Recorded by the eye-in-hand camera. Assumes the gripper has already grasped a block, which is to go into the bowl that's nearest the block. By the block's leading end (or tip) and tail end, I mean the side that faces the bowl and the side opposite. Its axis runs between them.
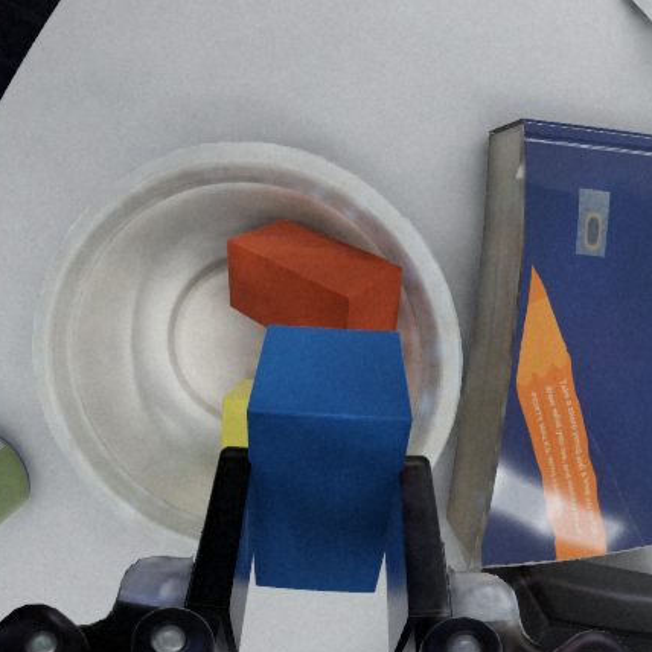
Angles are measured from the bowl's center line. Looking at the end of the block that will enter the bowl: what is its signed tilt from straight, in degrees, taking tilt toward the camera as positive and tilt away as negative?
22°
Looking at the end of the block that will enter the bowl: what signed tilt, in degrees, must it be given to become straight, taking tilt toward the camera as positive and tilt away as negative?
-22°
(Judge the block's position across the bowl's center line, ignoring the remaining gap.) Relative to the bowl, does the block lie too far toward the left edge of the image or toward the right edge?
It lies too far toward the right edge.
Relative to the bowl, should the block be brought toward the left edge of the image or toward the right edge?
It should be brought toward the left edge.
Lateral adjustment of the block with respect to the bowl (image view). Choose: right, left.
Left
